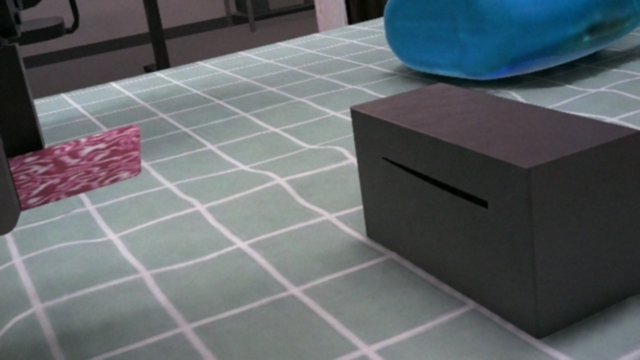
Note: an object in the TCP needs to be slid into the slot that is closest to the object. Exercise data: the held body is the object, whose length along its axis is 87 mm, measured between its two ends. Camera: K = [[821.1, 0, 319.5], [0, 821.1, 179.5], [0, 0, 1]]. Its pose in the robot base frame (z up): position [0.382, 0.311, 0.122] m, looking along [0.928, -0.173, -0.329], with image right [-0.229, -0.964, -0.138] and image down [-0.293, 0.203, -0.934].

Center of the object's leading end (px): (140, 146)
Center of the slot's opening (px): (429, 180)
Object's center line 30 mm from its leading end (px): (36, 175)
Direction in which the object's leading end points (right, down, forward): [0.95, -0.28, 0.13]
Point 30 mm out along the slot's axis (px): (345, 207)
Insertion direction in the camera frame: [0.88, -0.27, 0.38]
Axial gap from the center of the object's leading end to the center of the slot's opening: 80 mm
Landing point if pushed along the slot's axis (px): (379, 84)

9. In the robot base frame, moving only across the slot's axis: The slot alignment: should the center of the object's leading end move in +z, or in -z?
-z

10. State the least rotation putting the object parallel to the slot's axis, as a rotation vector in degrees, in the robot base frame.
[5, 1, 14]

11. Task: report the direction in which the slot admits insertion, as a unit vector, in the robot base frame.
[0.23, -0.97, 0.00]

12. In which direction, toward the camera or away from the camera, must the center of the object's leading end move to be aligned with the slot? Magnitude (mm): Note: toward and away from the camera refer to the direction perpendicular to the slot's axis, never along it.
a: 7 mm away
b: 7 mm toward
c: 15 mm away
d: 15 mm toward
d

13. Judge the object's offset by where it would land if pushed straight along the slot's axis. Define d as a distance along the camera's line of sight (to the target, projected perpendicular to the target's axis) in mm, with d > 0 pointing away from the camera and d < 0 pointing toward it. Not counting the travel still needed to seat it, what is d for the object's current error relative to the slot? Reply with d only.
15

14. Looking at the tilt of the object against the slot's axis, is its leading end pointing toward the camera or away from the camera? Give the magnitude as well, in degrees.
Toward, 14.8 degrees

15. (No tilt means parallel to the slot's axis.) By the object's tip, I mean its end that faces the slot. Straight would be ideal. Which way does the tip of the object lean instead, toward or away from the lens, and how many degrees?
Toward the lens, 14.8°
